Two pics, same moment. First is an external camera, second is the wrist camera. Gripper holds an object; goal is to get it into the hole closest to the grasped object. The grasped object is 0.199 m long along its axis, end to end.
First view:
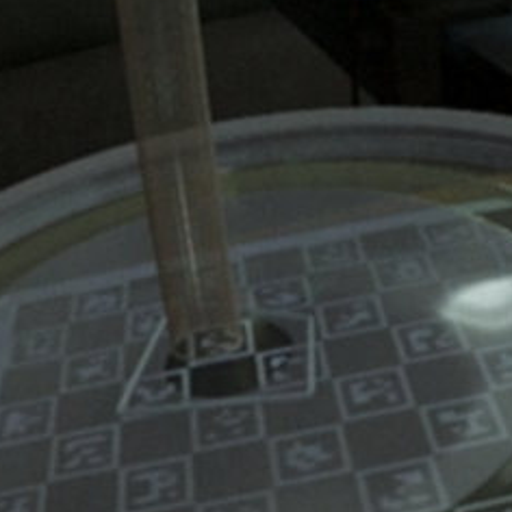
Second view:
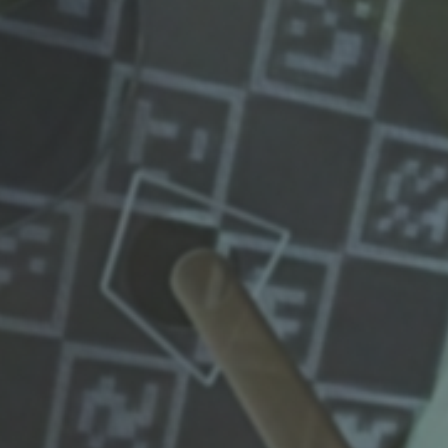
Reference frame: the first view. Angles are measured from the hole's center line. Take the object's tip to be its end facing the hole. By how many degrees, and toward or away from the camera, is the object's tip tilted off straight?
6 degrees, toward the camera.

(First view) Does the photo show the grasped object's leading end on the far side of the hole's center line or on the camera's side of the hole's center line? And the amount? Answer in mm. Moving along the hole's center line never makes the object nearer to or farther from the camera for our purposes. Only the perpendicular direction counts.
0 mm

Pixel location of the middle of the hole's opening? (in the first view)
(208, 350)

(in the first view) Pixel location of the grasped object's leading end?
(207, 344)

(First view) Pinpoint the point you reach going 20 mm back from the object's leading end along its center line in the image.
(170, 108)

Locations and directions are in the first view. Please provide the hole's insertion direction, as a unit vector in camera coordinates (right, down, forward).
[0.05, 0.81, 0.59]

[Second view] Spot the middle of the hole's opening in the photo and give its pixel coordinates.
(200, 278)

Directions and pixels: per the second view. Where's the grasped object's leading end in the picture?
(203, 279)

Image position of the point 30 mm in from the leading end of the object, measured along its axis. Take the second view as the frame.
(286, 411)

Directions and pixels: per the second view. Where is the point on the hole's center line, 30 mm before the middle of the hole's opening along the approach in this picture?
(305, 375)

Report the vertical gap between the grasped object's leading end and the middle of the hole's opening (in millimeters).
1 mm

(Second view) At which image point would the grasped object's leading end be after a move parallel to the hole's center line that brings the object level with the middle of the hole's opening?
(200, 277)

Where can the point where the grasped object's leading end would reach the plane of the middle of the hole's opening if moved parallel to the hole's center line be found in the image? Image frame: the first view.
(208, 351)
